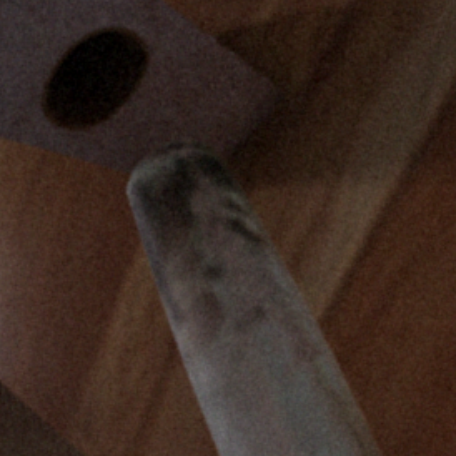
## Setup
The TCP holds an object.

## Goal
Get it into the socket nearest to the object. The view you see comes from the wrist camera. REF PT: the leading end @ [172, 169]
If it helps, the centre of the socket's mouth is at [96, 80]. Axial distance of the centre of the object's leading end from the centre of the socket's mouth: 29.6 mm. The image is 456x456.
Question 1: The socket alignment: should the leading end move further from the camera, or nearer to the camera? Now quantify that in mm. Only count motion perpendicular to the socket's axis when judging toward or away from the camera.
Nearer, 9.7 mm
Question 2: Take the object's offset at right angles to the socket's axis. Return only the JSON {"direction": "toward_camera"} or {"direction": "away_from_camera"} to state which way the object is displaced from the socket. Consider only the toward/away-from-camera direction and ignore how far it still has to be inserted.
{"direction": "away_from_camera"}
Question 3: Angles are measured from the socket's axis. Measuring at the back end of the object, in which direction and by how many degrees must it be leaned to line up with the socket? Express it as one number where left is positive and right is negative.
-15.3°
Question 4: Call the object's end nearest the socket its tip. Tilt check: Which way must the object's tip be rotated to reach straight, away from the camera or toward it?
The tip must be rotated 7.1° toward the camera.
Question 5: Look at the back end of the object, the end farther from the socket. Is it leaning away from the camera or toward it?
Toward it
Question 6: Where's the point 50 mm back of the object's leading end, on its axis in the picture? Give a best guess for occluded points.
[253, 349]
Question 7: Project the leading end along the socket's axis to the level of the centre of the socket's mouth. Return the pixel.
[107, 105]
